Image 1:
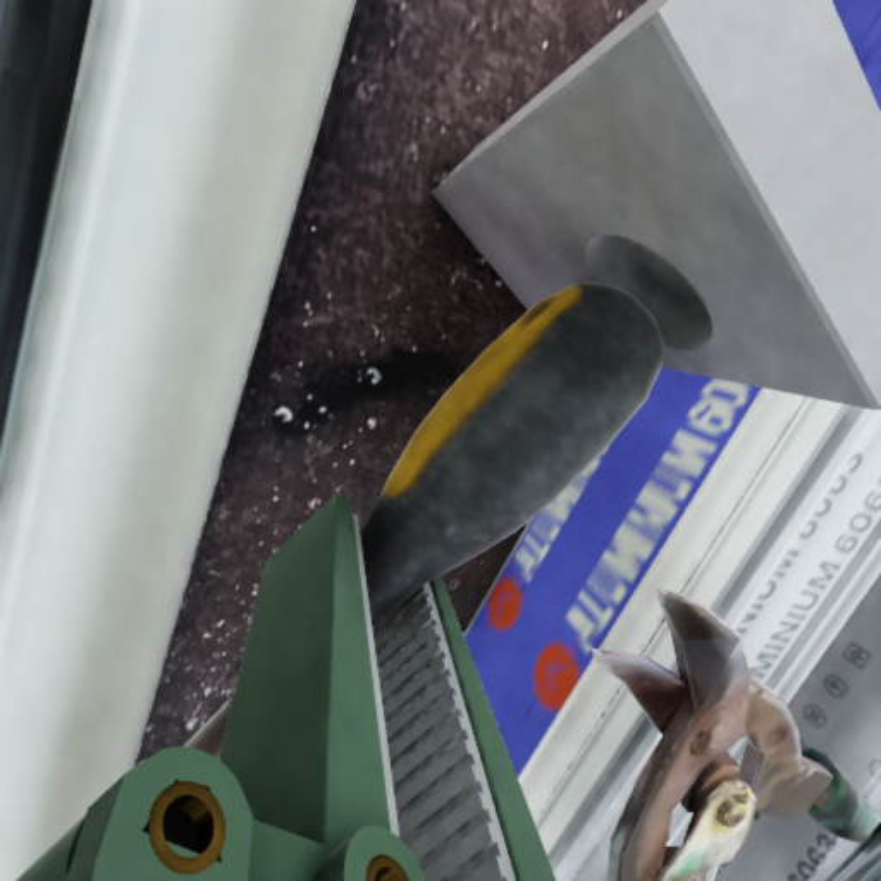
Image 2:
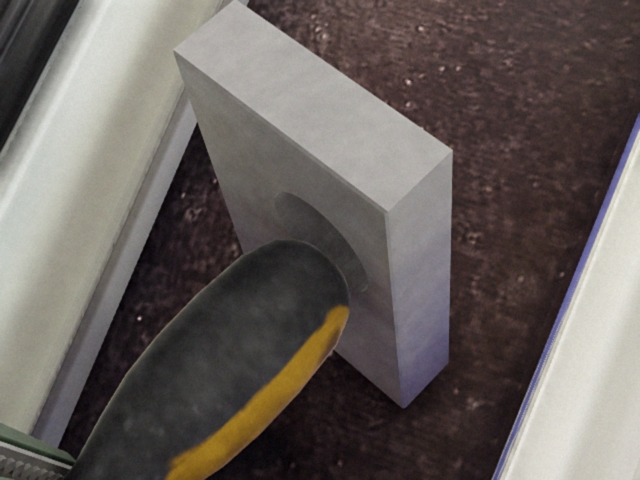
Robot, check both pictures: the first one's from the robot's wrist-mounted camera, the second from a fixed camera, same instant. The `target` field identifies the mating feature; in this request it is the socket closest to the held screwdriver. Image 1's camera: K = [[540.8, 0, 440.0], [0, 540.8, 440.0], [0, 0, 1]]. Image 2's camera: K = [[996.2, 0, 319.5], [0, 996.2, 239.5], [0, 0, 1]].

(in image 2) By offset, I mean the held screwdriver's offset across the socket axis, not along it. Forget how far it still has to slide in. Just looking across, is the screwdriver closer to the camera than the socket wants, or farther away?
farther away

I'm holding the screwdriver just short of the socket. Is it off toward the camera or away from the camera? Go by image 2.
It's off away from the camera.

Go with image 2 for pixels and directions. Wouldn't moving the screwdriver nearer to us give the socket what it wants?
Yes

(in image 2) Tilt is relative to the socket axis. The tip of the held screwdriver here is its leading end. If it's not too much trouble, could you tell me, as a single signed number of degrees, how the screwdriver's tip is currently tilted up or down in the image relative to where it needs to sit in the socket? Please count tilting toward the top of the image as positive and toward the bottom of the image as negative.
+3°

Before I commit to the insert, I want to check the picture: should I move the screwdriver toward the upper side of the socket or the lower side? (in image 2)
Move it toward the upper side in the picture.

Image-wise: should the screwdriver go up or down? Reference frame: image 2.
Up

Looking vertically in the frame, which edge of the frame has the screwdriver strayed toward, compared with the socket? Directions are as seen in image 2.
The bottom edge
